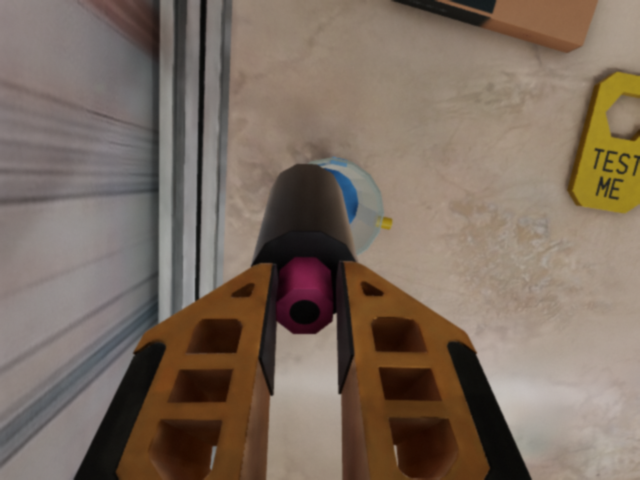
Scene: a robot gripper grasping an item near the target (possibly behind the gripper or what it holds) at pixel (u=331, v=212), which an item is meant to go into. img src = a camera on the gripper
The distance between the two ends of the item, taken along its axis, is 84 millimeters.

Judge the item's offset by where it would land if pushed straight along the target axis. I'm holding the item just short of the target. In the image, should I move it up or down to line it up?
down
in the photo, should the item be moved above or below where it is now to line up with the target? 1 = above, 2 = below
2
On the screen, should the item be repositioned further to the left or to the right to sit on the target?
It should be repositioned further to the right.
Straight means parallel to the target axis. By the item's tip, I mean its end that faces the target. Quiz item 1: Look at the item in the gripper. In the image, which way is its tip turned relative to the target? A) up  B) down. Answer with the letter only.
A
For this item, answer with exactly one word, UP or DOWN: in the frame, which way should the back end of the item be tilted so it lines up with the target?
UP
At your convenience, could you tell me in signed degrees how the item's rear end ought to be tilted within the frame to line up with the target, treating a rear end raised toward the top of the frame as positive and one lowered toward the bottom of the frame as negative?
+18°
